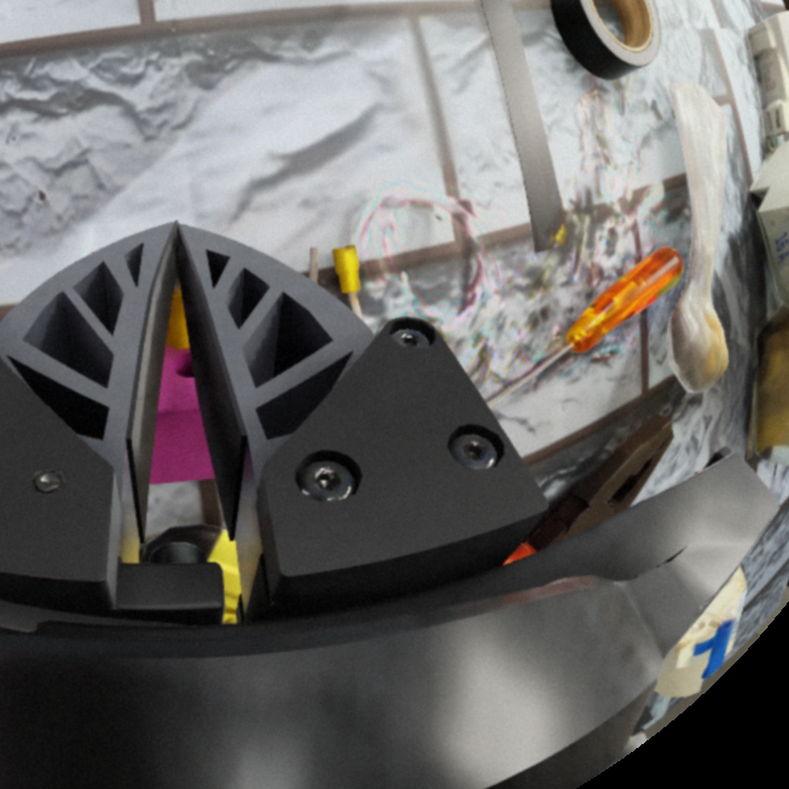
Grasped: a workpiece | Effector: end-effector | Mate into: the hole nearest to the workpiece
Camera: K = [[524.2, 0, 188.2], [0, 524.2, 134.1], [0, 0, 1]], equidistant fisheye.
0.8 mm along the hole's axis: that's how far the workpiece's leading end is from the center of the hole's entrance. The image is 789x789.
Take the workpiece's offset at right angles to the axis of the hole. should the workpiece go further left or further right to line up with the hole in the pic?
further right
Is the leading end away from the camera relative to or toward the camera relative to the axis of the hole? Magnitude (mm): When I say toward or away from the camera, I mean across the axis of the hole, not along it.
Away, 8.8 mm
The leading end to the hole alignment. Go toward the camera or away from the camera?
Toward
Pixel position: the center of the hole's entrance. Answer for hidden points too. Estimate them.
(190, 364)
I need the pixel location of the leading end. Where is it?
(180, 339)
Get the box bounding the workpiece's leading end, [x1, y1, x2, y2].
[164, 330, 196, 349]
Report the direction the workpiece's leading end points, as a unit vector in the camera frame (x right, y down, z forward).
[0.04, 0.96, 0.29]
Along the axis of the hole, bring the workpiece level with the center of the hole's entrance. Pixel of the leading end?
(180, 342)
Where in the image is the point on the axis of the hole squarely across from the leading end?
(190, 362)
